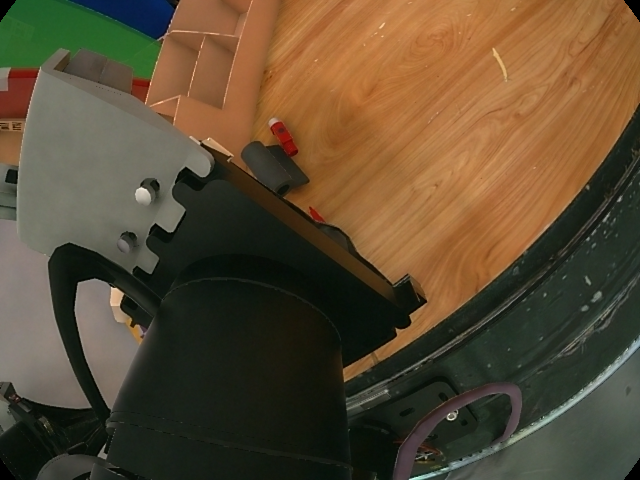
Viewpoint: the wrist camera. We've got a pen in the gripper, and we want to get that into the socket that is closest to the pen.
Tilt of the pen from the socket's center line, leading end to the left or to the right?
right
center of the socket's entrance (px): [283, 190]
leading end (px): [309, 206]
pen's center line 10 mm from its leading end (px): [315, 216]
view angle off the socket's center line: 64°
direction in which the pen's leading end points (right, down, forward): [-0.46, -0.76, 0.46]
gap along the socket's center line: 23.7 mm
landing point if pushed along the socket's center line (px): [291, 184]
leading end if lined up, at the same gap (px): [301, 212]
